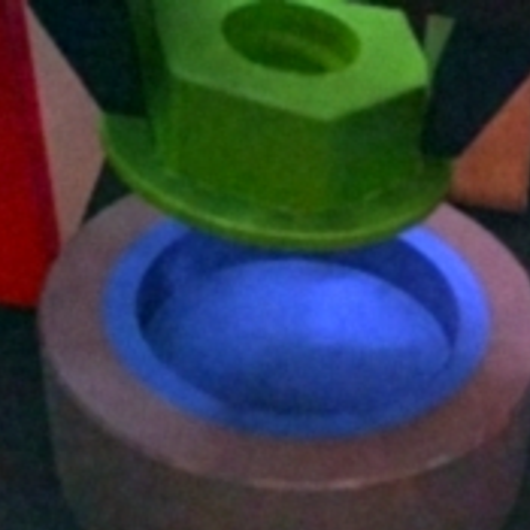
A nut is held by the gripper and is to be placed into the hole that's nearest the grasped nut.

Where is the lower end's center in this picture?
[281, 147]
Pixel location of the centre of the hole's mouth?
[302, 305]
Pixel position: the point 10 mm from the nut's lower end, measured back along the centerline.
[289, 59]
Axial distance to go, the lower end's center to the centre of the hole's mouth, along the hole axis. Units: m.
0.0238 m
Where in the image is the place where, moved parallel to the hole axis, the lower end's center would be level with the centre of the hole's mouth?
[278, 326]
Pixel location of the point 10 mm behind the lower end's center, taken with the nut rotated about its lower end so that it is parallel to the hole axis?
[282, 58]
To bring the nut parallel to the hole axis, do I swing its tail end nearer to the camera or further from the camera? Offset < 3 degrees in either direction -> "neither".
neither
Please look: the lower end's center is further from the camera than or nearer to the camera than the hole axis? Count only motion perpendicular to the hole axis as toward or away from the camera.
nearer
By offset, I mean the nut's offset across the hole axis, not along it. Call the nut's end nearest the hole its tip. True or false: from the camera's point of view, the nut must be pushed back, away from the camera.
True
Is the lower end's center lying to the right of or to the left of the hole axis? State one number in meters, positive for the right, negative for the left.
-0.0025
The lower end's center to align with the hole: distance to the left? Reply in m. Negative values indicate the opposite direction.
-0.0025
